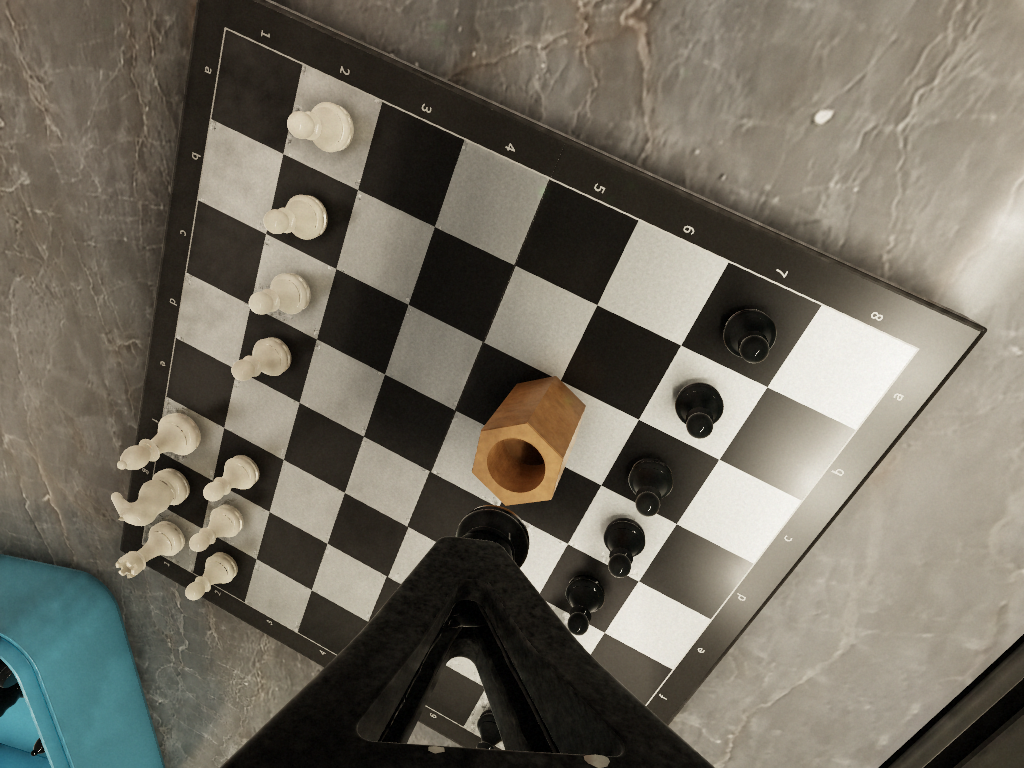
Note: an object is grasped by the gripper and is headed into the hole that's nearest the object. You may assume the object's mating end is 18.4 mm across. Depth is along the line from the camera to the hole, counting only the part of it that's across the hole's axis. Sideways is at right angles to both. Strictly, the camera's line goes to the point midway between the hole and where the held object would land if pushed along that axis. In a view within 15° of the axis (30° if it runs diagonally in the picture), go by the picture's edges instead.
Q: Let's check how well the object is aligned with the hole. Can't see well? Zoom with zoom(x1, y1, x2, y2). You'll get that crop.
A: zoom(380, 380, 670, 670)
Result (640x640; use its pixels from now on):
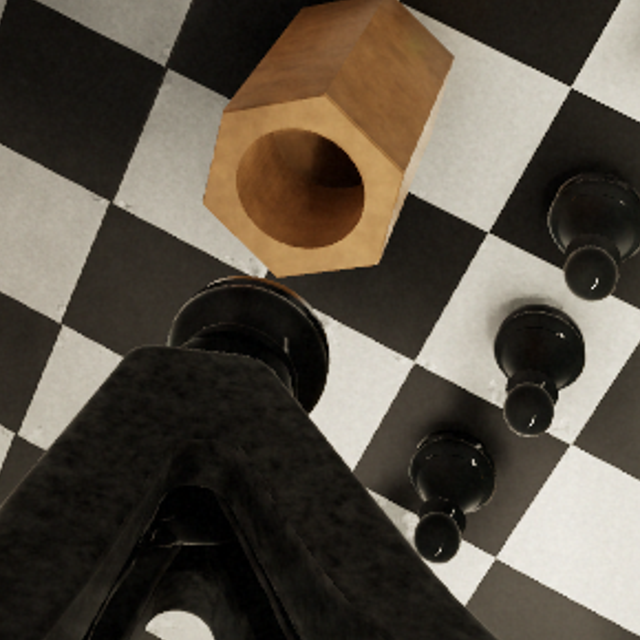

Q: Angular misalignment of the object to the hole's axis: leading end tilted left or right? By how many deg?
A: Left, 1 deg

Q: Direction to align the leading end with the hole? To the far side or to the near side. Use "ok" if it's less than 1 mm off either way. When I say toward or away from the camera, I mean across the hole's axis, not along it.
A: Far side

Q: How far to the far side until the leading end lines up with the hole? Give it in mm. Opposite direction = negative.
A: 4.6

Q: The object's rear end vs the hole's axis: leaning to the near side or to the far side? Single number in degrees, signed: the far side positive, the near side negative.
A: 0
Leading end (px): [257, 338]
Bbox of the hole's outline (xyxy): [236, 128, 364, 248]
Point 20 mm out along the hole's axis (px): [259, 260]
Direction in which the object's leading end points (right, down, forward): [0.26, -0.35, 0.90]
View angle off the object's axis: 38 deg
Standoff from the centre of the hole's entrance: 40.1 mm
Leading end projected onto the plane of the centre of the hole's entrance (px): [339, 180]
